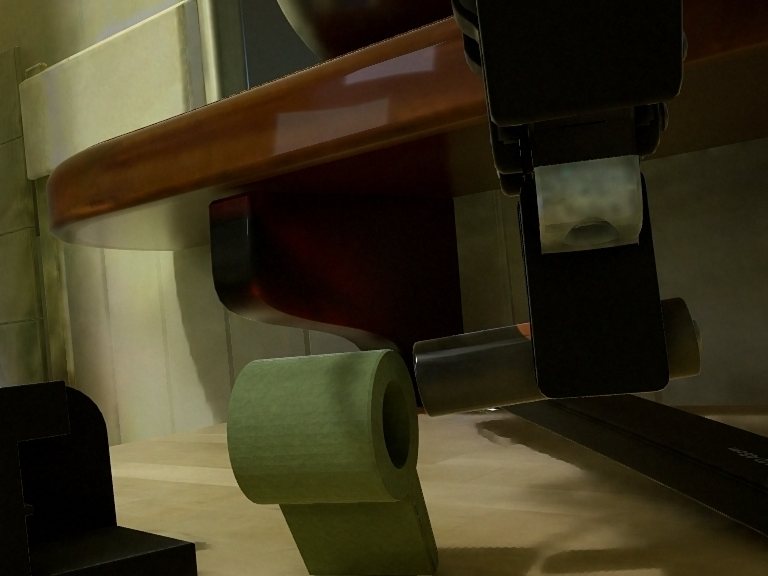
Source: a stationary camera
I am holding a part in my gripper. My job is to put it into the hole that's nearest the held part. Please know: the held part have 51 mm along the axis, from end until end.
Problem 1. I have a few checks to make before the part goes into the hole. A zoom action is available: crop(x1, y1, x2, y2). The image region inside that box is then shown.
crop(300, 230, 560, 490)
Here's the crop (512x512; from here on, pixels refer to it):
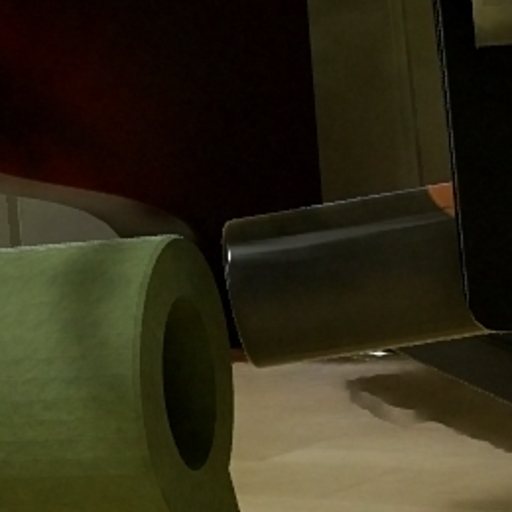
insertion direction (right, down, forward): [-0.94, 0.10, 0.32]
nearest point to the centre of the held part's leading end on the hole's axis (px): [238, 379]
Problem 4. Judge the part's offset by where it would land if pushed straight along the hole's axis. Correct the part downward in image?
Yes
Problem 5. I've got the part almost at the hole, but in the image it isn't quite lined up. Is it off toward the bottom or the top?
top
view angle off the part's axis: 81.1°
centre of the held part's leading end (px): [233, 297]
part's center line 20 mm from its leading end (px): [443, 254]
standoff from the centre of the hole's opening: 5 mm
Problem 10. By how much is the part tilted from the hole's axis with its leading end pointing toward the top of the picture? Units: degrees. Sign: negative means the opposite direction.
-7.5
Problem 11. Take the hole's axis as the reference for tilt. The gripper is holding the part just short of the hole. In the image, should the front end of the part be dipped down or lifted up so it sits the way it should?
up
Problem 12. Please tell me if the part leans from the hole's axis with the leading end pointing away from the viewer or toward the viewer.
toward
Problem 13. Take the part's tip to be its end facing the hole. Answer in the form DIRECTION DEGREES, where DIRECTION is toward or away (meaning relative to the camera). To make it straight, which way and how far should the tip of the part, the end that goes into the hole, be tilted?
away 7.9
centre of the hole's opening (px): [190, 382]
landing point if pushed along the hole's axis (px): [185, 300]
